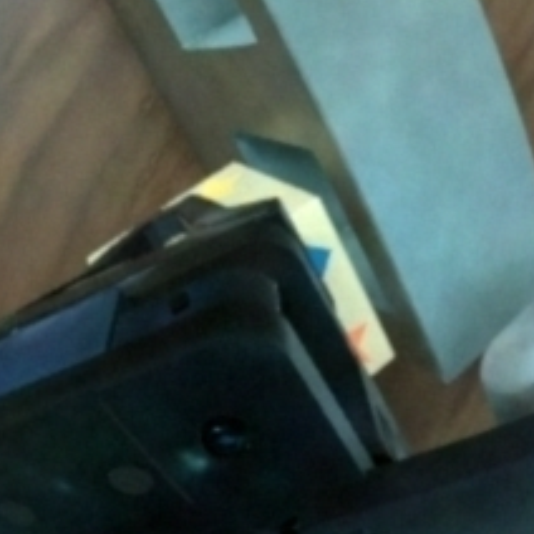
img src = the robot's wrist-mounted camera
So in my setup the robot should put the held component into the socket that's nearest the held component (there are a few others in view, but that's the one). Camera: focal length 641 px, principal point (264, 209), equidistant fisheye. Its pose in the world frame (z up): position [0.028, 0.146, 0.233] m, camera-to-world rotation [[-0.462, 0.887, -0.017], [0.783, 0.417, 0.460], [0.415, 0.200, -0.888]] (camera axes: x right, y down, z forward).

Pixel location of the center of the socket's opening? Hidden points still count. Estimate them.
(306, 217)
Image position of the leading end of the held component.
(312, 253)
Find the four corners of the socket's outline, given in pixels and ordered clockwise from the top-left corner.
(228, 129), (312, 149), (395, 318), (302, 264)
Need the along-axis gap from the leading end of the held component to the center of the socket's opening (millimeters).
5.5
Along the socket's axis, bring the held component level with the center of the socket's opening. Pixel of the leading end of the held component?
(328, 241)
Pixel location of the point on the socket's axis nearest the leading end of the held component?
(290, 229)
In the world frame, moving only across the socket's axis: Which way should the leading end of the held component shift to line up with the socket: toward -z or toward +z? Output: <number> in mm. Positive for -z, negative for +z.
+7.0
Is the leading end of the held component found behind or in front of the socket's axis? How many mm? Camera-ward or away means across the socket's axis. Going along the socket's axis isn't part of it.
Hard to tell from this view: somewhere between 10.0 mm in front and 0.0 mm. A closer look or another angle would help.
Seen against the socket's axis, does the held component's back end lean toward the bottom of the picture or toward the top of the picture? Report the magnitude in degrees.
1° up
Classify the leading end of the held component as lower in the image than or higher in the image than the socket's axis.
Lower
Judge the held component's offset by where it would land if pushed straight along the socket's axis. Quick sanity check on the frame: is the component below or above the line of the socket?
Below
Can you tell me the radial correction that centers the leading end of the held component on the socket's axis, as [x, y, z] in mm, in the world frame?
[-3.0, -5.2, -7.0]
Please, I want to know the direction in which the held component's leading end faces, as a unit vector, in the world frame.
[-0.86, 0.51, 0.02]
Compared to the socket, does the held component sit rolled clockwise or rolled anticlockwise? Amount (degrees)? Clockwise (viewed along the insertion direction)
1° clockwise
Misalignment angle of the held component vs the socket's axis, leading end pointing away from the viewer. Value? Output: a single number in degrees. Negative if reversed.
-1
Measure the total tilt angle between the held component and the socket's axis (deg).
1
